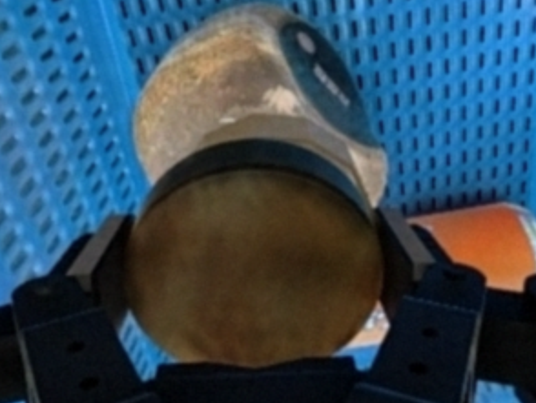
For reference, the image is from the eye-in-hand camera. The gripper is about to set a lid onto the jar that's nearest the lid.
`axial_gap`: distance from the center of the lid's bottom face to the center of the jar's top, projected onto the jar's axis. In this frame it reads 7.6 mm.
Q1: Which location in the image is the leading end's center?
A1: (254, 244)
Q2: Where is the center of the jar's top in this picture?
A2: (271, 224)
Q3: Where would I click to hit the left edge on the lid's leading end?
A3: (136, 251)
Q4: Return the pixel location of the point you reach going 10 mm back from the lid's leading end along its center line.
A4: (255, 266)
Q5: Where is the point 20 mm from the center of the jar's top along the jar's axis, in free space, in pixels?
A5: (275, 271)
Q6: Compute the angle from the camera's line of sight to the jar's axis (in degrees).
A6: 37.5°
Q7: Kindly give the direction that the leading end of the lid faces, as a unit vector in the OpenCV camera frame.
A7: [-0.06, -0.39, 0.92]
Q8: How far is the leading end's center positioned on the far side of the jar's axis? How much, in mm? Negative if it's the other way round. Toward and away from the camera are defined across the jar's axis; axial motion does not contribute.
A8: 1
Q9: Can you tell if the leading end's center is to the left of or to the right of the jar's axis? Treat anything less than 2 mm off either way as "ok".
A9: Left
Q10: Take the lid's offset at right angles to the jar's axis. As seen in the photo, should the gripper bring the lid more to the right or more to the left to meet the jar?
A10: It should bring it more to the right.
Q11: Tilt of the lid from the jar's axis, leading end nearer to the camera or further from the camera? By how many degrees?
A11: Further, 4.8°
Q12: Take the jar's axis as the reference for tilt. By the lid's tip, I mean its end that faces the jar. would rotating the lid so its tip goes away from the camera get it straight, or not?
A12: no
